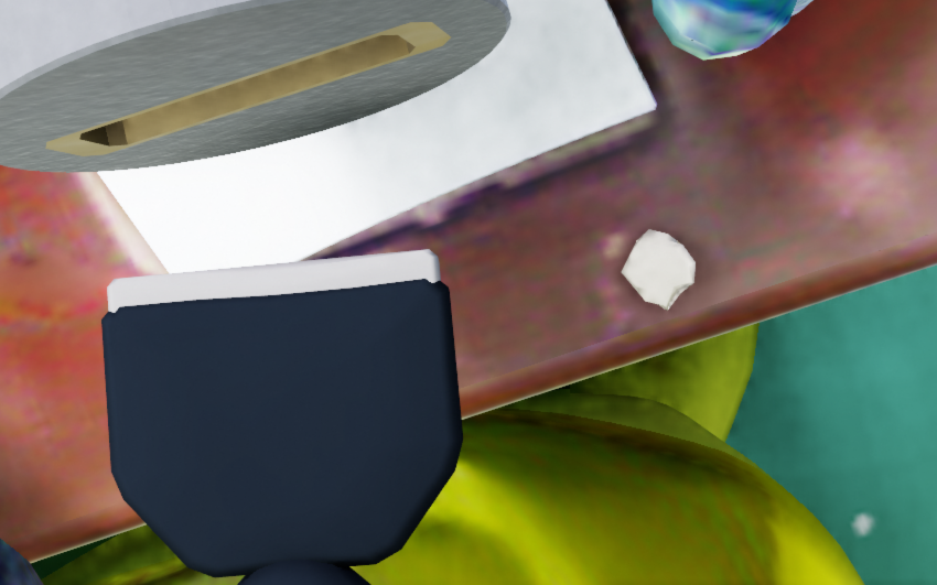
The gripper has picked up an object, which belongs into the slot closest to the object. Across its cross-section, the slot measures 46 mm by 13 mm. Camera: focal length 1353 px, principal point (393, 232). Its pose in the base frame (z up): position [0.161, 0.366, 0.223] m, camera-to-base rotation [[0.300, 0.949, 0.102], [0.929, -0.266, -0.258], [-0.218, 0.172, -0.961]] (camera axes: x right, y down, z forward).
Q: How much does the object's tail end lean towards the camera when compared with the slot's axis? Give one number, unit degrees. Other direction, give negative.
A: -1
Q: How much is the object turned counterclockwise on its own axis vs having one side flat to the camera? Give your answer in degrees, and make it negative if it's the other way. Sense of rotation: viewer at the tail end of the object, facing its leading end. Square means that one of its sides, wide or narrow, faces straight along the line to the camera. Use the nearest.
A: 8
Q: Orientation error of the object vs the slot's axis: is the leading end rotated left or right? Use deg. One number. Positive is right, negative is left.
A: 9
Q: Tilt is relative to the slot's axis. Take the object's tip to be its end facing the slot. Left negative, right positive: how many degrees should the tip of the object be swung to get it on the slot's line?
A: -9°
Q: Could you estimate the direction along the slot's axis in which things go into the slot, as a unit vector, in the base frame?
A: [-0.97, 0.00, -0.23]
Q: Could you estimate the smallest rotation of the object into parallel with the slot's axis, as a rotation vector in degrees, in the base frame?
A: [-2, 2, 9]
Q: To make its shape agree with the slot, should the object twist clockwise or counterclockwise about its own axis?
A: Counterclockwise
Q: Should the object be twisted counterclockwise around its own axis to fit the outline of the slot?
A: Yes
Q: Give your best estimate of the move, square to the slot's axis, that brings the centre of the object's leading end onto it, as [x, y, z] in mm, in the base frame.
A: [0.7, 0.5, -3.1]
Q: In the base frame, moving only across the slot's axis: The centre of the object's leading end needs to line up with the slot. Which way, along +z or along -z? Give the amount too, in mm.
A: -z, 3.1 mm
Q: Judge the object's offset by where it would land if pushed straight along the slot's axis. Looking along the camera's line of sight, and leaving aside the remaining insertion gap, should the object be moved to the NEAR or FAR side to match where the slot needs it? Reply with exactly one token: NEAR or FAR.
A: FAR
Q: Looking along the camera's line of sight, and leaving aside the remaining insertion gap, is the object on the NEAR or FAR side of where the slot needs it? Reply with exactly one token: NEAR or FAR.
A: NEAR
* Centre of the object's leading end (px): (274, 266)
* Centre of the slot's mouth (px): (245, 93)
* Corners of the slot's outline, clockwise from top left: (70, 137), (392, 31), (420, 50), (117, 148)
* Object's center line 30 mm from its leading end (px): (293, 502)
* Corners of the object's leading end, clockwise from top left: (104, 278), (436, 247), (438, 254), (122, 283)
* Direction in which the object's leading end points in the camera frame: [-0.09, -0.99, 0.11]
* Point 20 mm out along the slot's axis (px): (280, 238)
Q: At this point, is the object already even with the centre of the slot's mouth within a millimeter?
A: No
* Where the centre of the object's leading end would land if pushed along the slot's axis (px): (233, 91)
